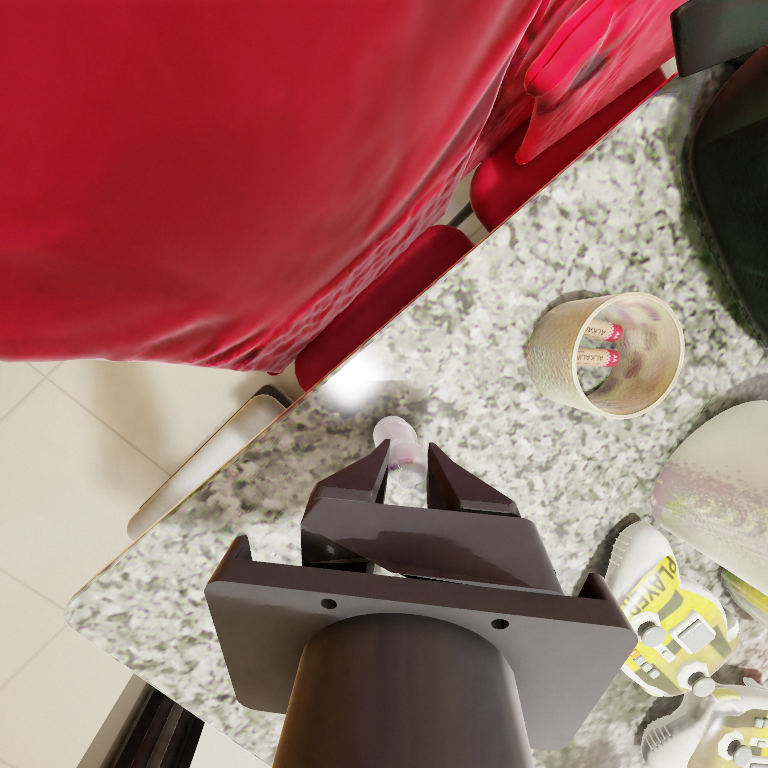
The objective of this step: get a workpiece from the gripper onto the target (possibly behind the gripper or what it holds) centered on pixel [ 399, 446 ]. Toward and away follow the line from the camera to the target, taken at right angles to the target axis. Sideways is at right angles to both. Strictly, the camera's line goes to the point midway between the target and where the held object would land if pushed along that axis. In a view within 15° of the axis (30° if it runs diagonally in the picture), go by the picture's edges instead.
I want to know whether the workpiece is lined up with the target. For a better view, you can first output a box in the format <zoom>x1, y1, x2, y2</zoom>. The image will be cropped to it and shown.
<zoom>350, 410, 450, 510</zoom>
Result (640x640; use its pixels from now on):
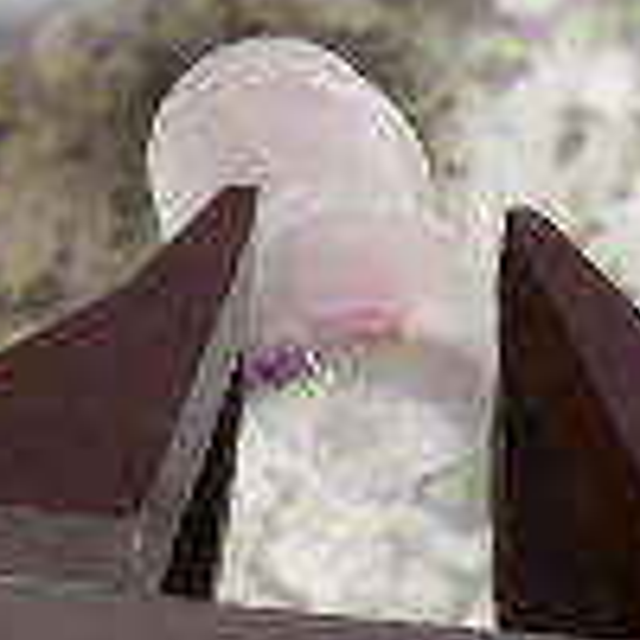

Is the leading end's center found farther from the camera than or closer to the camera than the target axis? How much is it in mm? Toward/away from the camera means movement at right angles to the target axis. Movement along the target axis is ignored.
4.6 mm closer

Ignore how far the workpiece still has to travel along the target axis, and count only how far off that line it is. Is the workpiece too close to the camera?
Yes.

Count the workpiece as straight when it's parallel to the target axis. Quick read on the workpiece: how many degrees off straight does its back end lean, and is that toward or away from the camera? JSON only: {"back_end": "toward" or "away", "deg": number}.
{"back_end": "away", "deg": 20}

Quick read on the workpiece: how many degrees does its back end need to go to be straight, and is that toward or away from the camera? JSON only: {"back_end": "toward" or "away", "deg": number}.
{"back_end": "toward", "deg": 20}

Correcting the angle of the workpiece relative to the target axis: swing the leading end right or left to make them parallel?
Left

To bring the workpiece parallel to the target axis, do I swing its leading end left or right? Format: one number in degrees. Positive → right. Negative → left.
-25

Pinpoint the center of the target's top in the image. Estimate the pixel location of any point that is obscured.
[314, 235]

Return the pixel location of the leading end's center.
[372, 287]

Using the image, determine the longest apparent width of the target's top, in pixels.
165

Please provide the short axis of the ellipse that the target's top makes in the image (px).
153

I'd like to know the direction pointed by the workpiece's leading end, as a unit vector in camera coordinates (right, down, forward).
[0.08, -0.60, 0.80]

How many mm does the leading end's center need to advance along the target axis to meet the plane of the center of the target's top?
28.0 mm

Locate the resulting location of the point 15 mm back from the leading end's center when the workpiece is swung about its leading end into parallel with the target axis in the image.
[412, 353]

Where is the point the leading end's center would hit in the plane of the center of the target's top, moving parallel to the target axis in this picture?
[312, 188]

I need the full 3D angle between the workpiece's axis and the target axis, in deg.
31
